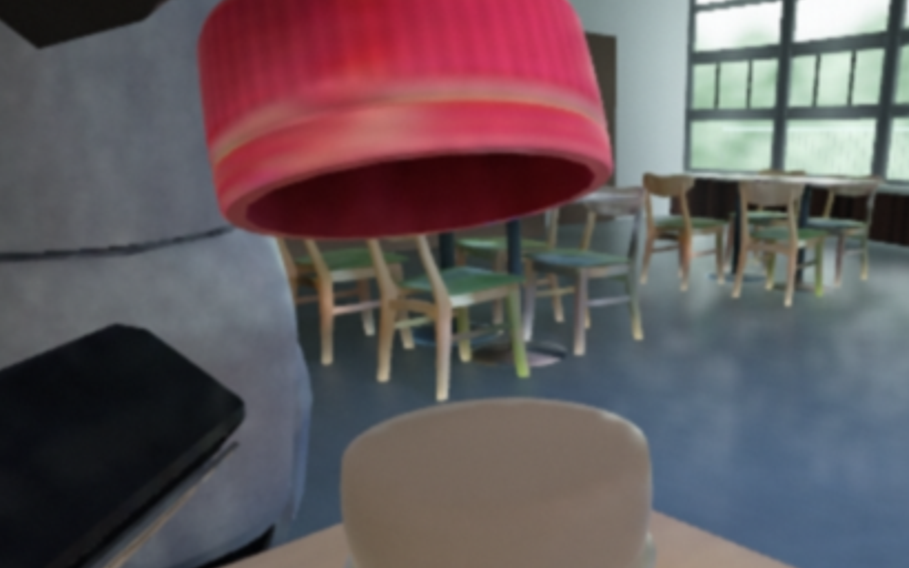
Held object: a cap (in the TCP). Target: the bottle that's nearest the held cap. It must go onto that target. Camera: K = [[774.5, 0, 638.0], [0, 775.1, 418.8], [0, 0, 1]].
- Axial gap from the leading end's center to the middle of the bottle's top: 29.2 mm
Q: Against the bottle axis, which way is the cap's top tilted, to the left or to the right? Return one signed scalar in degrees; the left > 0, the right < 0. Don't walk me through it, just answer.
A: 6.9
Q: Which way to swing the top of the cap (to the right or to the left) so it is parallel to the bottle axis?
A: Right
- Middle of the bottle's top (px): (500, 444)
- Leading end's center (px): (429, 202)
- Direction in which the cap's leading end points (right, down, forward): [0.16, 0.98, 0.10]
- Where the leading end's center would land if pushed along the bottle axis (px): (447, 447)
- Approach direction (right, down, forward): [-0.02, 0.94, 0.34]
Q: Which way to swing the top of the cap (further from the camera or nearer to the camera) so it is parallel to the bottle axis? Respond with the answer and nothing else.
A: Nearer
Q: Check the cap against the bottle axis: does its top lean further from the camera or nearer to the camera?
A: Further
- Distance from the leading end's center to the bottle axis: 6.4 mm
